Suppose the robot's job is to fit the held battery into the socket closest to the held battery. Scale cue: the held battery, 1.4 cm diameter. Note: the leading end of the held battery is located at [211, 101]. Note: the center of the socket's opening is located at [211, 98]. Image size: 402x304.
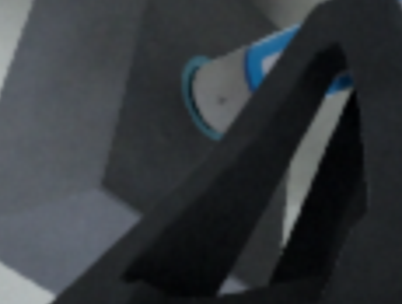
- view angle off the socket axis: 56°
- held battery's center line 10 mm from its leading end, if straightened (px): [253, 85]
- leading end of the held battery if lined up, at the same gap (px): [235, 89]
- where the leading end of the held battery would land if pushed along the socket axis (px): [187, 110]

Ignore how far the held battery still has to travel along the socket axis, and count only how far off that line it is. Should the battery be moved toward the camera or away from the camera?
away from the camera

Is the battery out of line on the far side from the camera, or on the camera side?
On the camera side, 9.4 mm.
